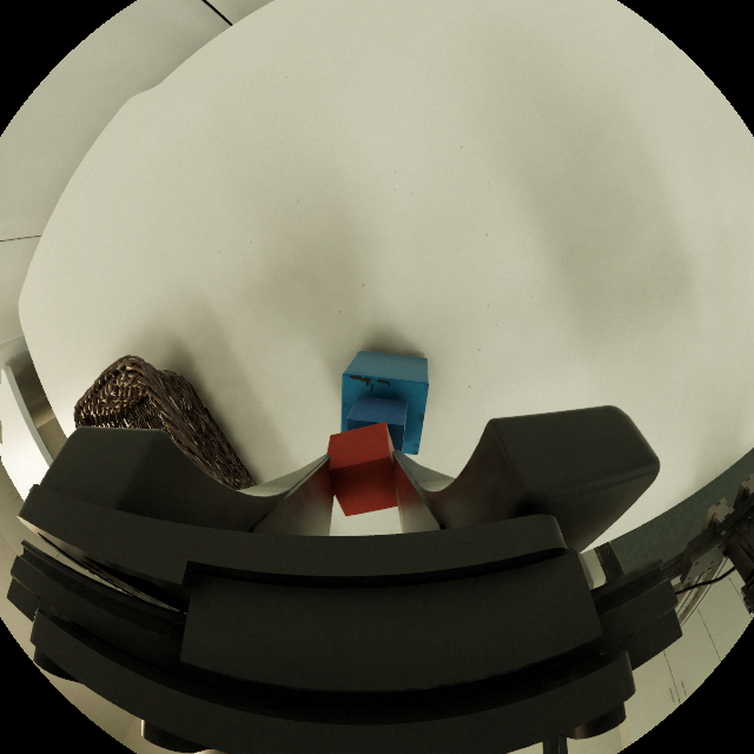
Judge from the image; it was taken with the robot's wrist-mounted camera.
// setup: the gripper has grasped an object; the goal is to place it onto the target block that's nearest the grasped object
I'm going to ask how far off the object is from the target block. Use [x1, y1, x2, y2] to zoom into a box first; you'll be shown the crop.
[280, 370, 430, 520]
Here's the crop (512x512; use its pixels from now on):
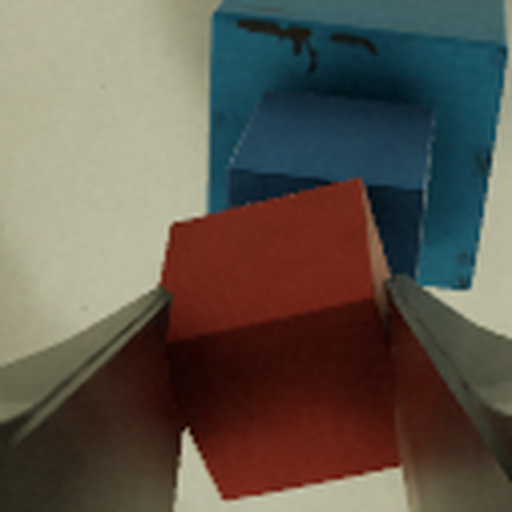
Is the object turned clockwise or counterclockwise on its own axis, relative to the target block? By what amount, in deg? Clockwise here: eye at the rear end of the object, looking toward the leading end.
counterclockwise, 18°
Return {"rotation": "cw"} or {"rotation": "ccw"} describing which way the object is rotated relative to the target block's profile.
{"rotation": "ccw"}
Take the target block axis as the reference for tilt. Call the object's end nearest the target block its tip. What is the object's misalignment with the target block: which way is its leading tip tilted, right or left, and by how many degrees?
Left, 10 degrees
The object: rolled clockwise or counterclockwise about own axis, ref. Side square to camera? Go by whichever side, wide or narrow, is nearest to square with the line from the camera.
counterclockwise
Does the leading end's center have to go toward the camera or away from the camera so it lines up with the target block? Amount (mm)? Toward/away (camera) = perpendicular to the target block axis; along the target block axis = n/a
toward, 0.9 mm
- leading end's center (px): (292, 279)
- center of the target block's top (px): (320, 263)
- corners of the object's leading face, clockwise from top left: (168, 221), (360, 175), (408, 331), (231, 371)
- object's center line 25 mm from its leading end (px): (292, 390)
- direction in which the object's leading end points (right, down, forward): [-0.03, -0.36, 0.93]
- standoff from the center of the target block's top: 5.0 mm
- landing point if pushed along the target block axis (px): (298, 261)
